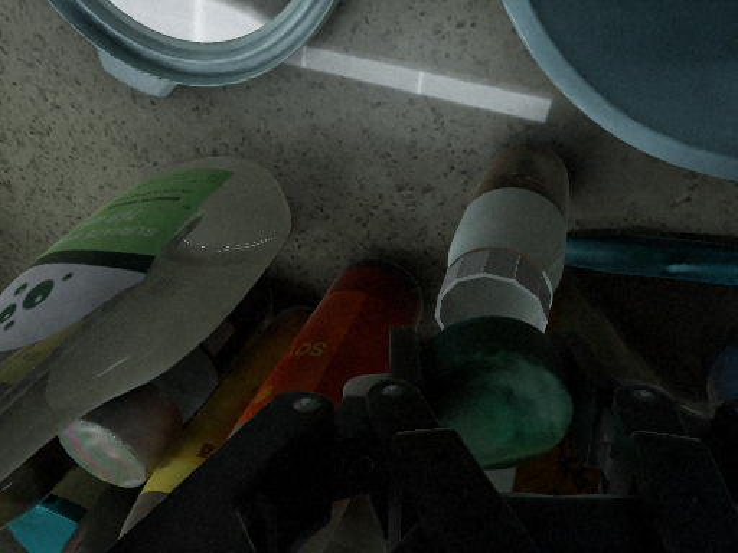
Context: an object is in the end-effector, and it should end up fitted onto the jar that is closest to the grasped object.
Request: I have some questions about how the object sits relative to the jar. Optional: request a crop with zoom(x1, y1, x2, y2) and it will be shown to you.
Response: zoom(390, 270, 640, 520)
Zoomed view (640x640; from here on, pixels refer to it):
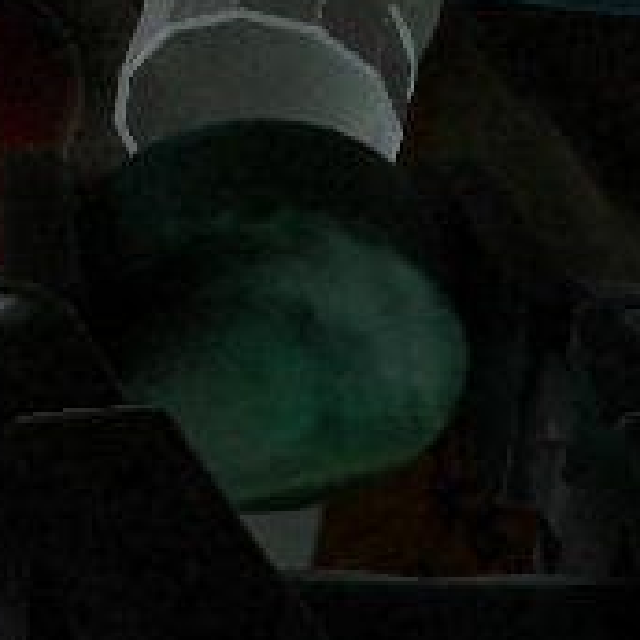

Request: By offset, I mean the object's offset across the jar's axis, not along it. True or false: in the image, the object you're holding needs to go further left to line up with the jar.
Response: True

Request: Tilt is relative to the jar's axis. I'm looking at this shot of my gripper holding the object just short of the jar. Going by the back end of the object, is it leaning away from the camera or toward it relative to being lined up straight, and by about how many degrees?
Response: Toward the camera, 6°

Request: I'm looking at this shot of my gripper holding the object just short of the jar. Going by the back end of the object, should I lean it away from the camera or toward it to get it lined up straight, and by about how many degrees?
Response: Away from the camera, 6°

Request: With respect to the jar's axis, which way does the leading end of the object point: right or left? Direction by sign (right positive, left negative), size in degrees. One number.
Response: -17

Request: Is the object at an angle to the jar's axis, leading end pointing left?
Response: Yes

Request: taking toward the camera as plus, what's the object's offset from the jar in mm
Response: +2.7 mm
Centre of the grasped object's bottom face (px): [241, 268]
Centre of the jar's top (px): [252, 127]
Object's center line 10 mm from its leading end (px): [256, 332]
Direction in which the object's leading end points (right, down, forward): [0.02, -0.52, 0.85]
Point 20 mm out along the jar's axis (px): [225, 233]
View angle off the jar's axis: 40°
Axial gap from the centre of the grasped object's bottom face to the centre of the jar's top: 27.6 mm
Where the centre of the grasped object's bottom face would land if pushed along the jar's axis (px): [277, 116]
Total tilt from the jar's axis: 18°
